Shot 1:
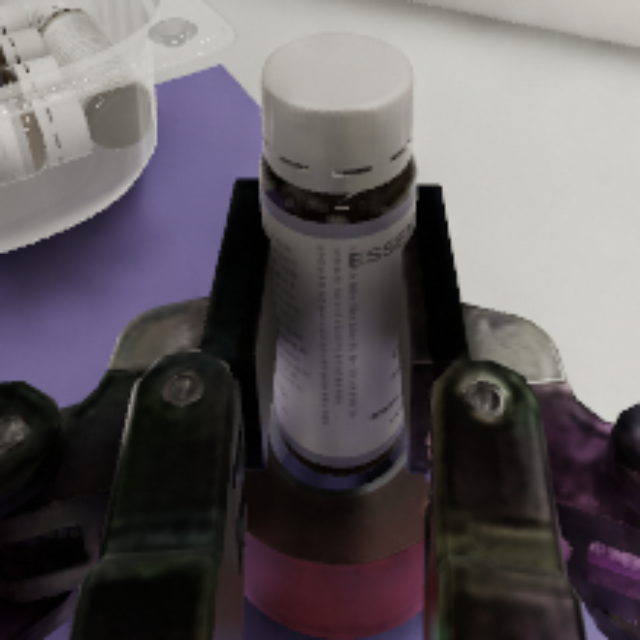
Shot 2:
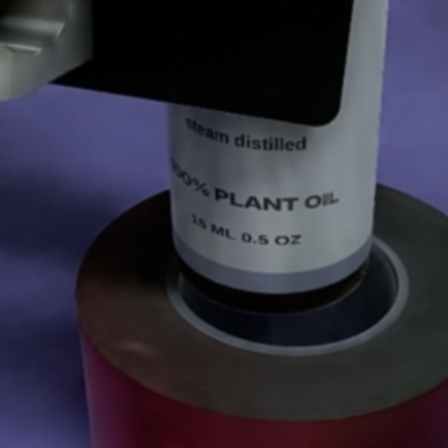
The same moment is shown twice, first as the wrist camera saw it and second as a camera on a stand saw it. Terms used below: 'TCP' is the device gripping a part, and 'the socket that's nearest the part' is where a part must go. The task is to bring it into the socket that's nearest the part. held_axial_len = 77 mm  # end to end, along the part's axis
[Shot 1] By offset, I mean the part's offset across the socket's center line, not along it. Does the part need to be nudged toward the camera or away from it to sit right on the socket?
Away from it
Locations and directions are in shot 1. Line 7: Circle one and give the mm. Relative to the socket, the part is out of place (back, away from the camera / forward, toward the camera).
Forward, toward the camera, 1.7 mm
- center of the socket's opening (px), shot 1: (339, 418)
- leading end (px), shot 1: (340, 418)
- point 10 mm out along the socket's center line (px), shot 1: (339, 383)
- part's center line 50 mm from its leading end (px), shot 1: (338, 214)
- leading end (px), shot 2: (273, 262)
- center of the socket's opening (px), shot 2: (287, 278)
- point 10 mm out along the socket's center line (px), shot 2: (288, 210)
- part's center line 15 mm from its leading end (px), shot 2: (273, 154)
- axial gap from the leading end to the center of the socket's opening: 2.4 mm
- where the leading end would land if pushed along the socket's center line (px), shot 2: (273, 278)
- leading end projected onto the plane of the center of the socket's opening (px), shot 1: (340, 426)
